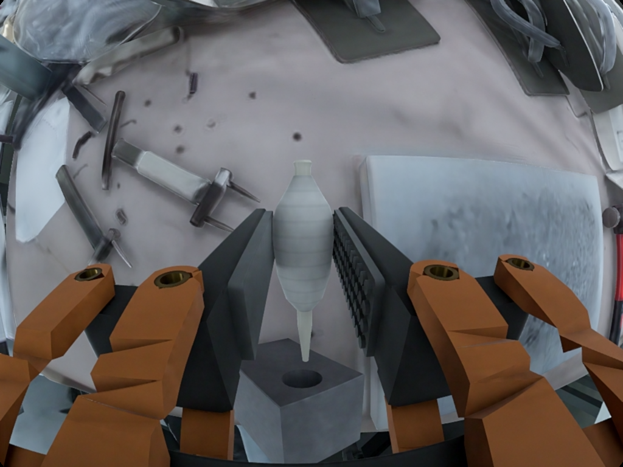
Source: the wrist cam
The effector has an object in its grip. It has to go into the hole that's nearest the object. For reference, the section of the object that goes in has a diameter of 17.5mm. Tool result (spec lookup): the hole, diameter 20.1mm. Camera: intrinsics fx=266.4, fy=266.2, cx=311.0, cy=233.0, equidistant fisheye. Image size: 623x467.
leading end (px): [305, 360]
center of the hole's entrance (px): [301, 378]
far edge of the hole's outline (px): [301, 369]
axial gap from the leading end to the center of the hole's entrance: 10 mm
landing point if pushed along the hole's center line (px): [305, 378]
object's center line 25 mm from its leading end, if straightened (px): [304, 310]
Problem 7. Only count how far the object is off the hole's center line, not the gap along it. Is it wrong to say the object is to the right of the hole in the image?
No
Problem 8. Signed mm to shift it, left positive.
2 mm
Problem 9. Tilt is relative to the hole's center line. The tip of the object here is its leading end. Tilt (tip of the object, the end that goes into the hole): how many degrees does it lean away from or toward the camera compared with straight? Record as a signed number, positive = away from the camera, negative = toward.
12.2°
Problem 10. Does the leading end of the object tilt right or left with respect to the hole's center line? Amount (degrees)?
0.2° right
